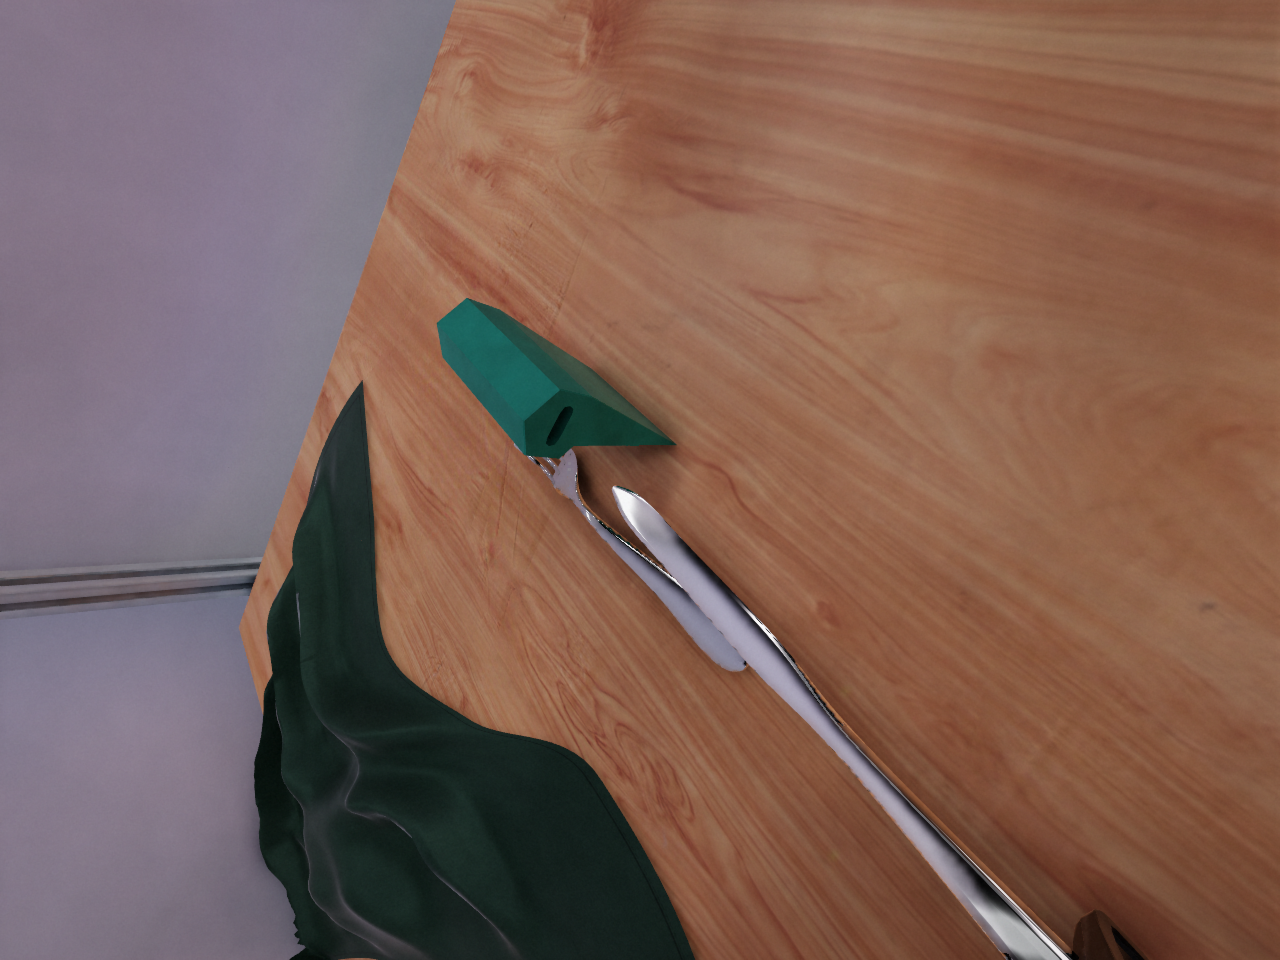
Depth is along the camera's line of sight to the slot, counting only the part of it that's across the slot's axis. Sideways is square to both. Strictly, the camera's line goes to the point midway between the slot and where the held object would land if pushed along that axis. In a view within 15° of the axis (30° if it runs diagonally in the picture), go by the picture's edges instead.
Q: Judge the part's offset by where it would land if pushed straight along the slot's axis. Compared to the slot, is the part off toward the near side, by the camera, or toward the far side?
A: Toward the far side, 24.6 mm.
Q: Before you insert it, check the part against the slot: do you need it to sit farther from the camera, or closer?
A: Closer
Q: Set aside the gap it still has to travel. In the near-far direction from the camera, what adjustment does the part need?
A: Move it nearer the camera.
